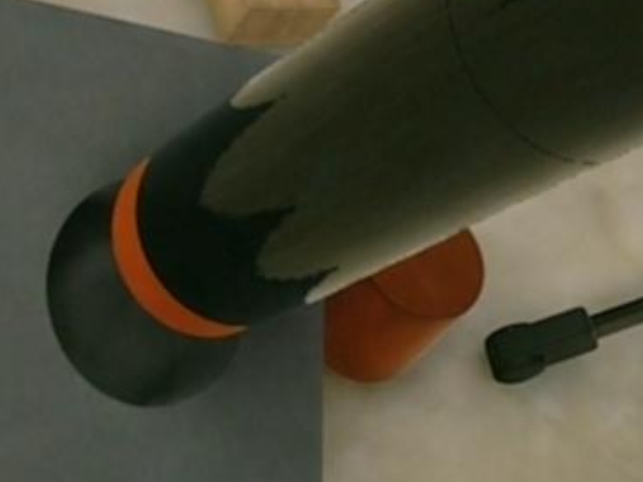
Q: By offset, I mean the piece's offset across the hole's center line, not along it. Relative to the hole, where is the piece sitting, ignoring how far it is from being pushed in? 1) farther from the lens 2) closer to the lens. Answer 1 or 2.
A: 1

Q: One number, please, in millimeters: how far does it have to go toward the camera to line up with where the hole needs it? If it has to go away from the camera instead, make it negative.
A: +3.3 mm

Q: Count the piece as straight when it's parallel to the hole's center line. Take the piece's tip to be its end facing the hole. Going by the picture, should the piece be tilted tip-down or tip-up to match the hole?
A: tip-up

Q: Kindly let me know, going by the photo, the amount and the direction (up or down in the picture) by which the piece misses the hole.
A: Up, 4.7 mm

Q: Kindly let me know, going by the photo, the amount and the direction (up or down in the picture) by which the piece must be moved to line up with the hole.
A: Down, 4.7 mm
